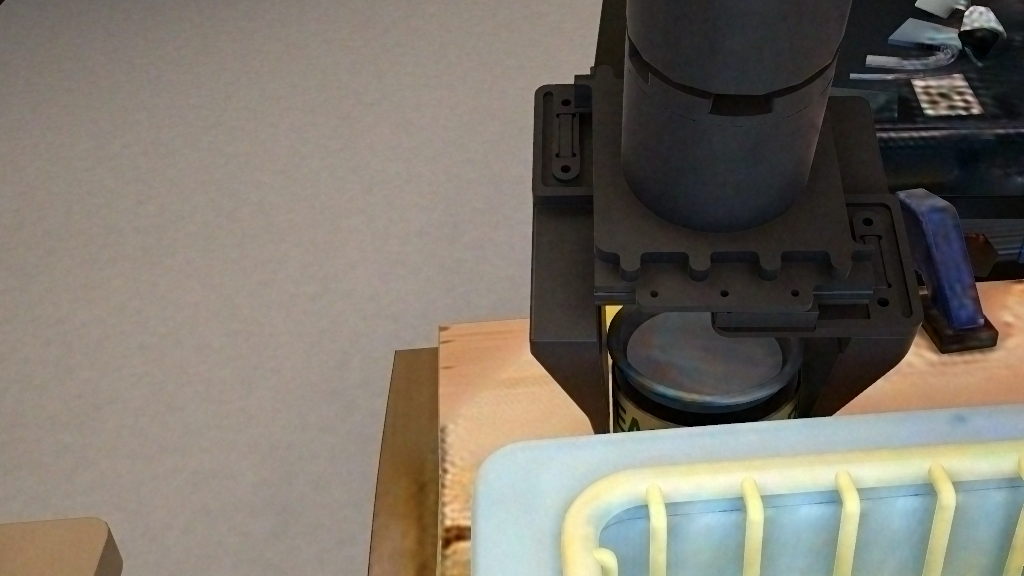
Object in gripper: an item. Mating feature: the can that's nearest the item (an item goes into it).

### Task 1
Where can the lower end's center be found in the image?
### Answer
[703, 357]
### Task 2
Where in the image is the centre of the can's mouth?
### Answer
[705, 366]
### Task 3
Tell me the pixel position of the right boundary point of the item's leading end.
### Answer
[790, 362]
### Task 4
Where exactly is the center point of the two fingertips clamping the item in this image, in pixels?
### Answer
[697, 439]
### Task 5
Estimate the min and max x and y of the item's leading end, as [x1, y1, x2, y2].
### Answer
[618, 307, 789, 414]
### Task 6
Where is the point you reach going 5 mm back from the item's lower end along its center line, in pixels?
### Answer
[704, 345]
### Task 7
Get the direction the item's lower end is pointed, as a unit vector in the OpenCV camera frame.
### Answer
[0.05, 0.81, 0.58]
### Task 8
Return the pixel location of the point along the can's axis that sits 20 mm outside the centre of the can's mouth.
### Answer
[707, 320]
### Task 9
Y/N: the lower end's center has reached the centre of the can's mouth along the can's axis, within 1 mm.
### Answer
Yes
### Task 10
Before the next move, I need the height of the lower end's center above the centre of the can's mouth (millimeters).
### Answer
0.7 mm
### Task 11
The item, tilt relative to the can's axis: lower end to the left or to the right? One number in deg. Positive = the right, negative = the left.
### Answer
-1
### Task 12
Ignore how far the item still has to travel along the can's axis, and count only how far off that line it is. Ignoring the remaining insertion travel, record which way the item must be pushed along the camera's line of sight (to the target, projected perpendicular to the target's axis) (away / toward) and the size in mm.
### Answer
Toward, 4.2 mm
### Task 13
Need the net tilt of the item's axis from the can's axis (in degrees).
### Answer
1°
